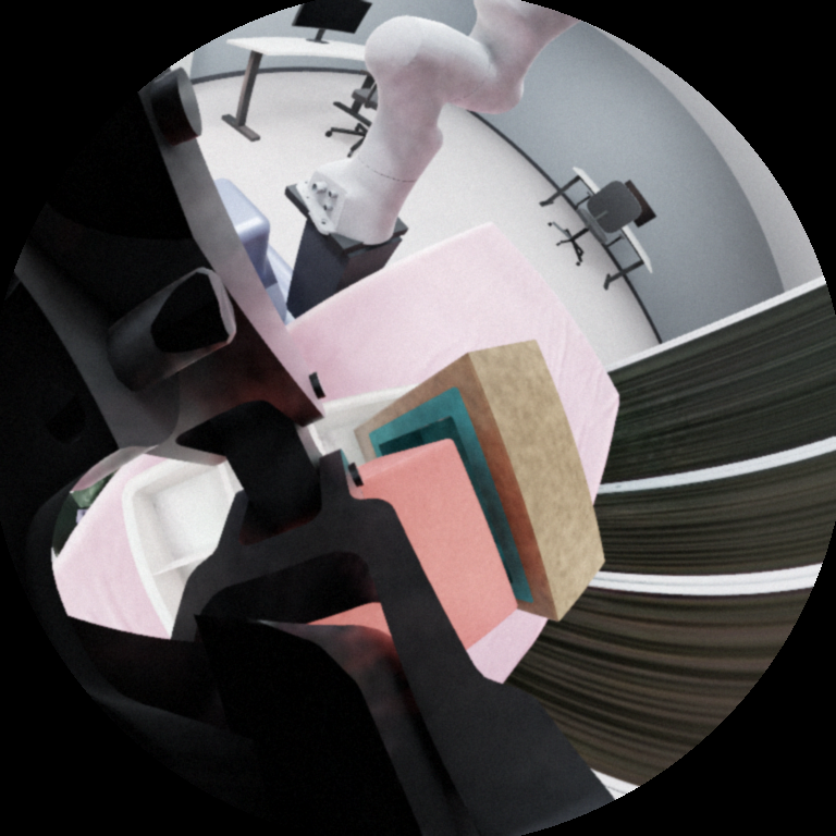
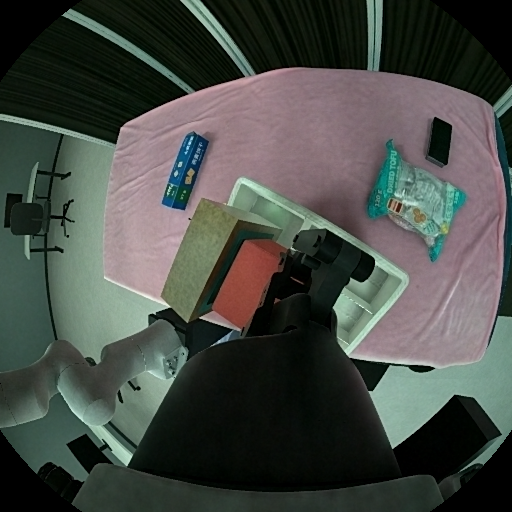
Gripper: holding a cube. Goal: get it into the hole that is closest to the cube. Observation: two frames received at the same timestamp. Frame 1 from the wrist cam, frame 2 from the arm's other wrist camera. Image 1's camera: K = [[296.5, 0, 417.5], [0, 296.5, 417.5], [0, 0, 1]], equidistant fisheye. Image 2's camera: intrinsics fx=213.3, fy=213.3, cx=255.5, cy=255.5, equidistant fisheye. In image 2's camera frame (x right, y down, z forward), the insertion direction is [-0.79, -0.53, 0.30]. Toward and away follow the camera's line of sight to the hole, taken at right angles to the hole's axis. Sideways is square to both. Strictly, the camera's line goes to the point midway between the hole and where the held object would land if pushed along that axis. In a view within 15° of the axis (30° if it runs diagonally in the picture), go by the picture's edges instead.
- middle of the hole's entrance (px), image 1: [434, 505]
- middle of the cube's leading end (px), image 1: [440, 522]
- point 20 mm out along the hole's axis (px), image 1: [398, 524]
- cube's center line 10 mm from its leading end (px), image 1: [421, 533]
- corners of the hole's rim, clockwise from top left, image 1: [378, 445], [451, 414], [513, 584], [423, 557]
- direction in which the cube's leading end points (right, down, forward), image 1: [0.82, -0.33, 0.47]
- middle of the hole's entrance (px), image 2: [240, 270]
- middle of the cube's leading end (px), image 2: [242, 270]
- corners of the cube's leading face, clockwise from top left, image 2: [244, 238], [268, 238], [241, 290], [210, 308]
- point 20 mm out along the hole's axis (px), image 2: [255, 281]
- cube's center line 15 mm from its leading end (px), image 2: [255, 278]
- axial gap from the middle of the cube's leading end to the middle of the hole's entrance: 6 mm
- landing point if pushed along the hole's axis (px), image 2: [237, 266]
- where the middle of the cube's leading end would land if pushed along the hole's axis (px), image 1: [450, 516]
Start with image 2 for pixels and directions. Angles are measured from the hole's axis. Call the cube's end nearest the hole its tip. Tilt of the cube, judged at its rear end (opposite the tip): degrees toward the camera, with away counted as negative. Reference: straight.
-2.8°
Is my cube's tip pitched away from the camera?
No.
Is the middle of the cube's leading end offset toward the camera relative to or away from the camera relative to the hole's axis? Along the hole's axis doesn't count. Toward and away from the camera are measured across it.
toward
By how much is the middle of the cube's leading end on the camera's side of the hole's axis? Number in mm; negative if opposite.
11
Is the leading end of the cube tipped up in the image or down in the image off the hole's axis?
down
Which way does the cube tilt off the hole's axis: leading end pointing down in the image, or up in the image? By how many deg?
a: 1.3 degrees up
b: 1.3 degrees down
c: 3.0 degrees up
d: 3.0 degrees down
d
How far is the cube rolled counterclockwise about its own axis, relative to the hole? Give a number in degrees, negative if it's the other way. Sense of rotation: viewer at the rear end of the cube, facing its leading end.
-0.2
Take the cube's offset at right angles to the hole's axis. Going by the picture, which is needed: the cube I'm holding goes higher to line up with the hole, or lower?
lower
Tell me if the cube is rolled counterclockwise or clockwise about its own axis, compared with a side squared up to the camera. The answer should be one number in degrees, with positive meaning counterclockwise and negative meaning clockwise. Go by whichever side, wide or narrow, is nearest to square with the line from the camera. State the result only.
19.4
